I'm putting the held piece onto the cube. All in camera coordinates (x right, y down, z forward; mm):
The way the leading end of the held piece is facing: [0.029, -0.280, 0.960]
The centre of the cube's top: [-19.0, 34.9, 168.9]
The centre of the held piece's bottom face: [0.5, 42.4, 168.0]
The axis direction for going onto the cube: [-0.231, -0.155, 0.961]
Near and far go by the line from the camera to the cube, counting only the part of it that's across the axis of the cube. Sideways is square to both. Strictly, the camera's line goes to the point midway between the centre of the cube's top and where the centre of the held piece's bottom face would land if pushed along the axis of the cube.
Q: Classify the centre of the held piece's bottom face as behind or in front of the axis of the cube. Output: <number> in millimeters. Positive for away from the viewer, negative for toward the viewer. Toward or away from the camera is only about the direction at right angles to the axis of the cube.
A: +14

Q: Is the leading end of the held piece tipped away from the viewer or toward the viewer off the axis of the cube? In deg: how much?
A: Toward, 1°

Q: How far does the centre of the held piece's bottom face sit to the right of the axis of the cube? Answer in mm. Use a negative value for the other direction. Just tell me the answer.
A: +14

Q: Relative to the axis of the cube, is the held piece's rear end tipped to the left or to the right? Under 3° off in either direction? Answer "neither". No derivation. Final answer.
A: Left
